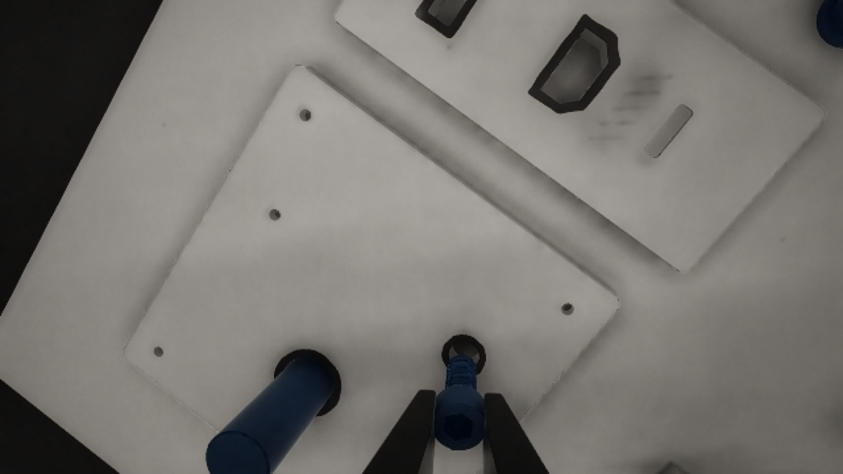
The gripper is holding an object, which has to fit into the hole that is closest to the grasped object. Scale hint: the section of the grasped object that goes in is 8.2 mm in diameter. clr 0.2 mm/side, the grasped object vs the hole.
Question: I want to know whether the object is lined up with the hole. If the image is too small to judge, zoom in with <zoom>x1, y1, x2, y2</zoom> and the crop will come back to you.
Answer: <zoom>380, 270, 520, 410</zoom>
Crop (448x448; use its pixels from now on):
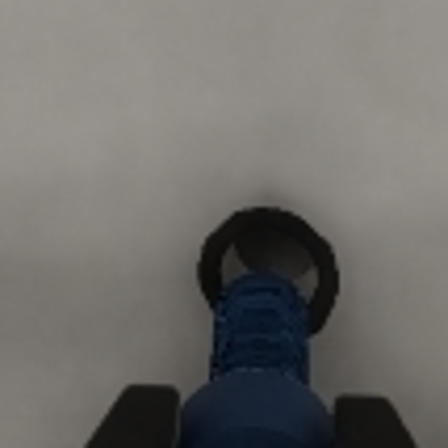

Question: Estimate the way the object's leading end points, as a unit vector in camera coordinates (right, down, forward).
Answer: [0.10, -0.25, 0.96]

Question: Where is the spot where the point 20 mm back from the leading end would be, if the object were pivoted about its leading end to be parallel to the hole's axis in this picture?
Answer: (235, 415)

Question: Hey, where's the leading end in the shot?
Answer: (261, 310)

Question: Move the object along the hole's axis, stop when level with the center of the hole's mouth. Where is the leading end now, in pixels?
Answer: (264, 299)

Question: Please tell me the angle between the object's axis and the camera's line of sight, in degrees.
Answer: 28.6°

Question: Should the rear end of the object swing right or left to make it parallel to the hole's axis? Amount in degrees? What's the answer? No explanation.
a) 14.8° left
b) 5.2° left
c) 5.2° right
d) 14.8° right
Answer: b

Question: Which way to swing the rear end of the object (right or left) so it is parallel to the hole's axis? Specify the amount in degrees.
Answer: Left, 5.2°

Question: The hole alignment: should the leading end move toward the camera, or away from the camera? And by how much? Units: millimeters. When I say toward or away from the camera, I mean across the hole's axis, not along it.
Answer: Toward, 2.1 mm

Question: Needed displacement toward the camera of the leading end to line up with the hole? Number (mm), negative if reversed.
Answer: 2.1

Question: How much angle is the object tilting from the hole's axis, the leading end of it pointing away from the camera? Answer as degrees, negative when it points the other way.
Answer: -4.3

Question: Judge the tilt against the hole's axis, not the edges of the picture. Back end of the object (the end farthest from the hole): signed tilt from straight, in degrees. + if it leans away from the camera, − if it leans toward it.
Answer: 4.3°

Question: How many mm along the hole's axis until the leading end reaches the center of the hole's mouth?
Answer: 2.6 mm

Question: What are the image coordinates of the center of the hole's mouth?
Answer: (268, 277)

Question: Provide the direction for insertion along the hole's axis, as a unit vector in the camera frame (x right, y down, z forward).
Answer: [0.17, -0.16, 0.97]

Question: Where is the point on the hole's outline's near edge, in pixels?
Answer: (279, 231)
